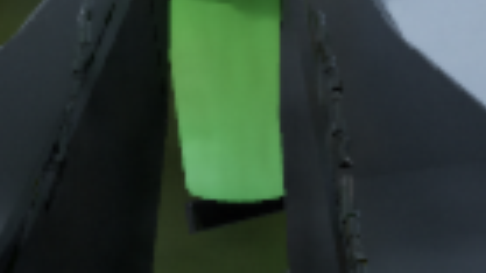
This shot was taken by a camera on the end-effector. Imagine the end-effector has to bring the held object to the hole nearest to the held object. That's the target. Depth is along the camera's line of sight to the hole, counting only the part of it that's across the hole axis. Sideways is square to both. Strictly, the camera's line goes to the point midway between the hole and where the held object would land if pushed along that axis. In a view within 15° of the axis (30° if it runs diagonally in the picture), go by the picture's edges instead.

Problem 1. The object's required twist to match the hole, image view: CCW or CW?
CCW
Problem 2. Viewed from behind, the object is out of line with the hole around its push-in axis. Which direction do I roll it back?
Counterclockwise
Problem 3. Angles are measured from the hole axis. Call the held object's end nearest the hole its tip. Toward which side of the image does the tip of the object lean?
Left
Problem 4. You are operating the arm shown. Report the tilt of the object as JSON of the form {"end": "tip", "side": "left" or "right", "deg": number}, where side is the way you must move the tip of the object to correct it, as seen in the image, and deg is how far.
{"end": "tip", "side": "right", "deg": 6.3}
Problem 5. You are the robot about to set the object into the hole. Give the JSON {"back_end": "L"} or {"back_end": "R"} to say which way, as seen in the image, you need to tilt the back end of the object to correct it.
{"back_end": "L"}
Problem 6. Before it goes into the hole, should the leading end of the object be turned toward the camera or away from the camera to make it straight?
toward
